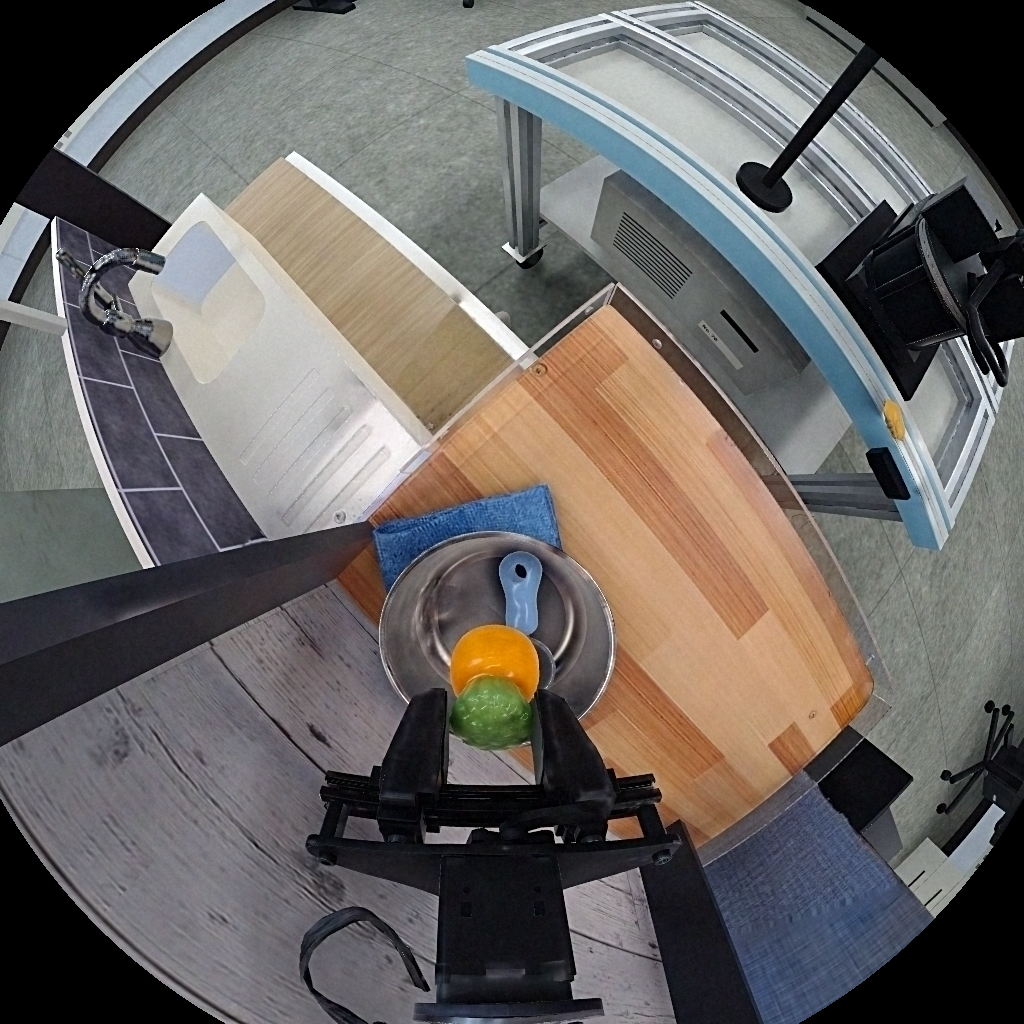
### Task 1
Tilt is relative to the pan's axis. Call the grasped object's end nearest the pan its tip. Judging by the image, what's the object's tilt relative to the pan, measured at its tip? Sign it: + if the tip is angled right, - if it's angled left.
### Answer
-6°
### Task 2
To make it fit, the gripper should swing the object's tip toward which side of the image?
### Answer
Right
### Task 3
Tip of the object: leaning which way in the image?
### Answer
Left
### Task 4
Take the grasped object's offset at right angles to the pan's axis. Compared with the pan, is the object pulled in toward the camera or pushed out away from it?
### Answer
Pulled in
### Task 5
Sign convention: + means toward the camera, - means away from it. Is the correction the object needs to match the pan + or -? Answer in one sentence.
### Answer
The correction is -.
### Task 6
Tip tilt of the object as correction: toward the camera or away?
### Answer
As correction, the tip should be tilted 13° away from the camera.
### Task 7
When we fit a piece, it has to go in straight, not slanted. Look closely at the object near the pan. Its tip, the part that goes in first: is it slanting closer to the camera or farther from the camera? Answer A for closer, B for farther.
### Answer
A
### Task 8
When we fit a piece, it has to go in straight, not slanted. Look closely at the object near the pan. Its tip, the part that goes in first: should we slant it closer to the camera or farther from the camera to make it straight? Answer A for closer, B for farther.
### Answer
B
